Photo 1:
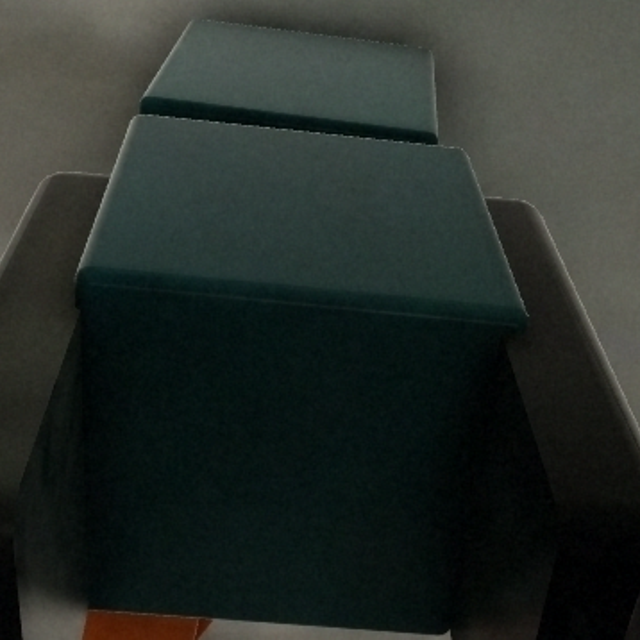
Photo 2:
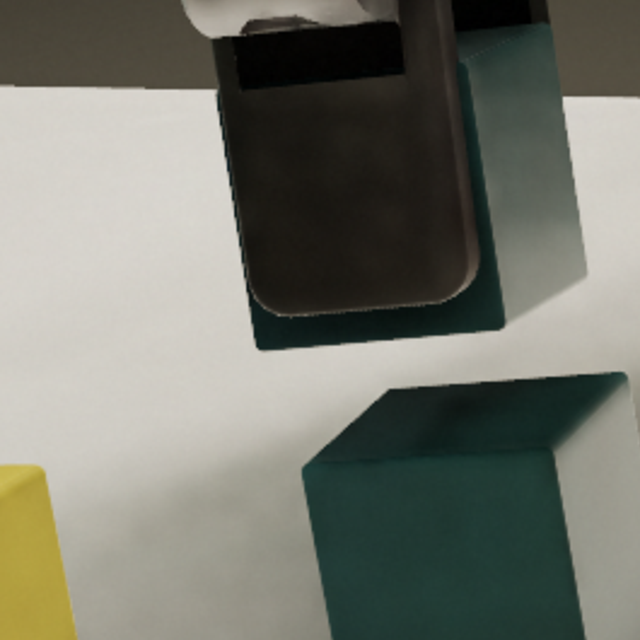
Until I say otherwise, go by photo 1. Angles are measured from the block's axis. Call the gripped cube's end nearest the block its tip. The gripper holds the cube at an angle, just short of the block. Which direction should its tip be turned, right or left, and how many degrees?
Right, 5 degrees

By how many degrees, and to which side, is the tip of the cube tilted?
5° to the left

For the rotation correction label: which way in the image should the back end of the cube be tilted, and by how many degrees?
Left, 5°

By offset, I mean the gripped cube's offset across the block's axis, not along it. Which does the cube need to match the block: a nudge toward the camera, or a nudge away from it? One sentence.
It needs a nudge away from the camera.

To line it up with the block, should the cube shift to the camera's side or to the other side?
the other side

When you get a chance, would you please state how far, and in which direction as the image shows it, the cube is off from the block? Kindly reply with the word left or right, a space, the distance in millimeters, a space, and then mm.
right 1.2 mm

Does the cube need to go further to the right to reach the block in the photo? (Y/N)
N

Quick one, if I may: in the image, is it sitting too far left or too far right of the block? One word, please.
right
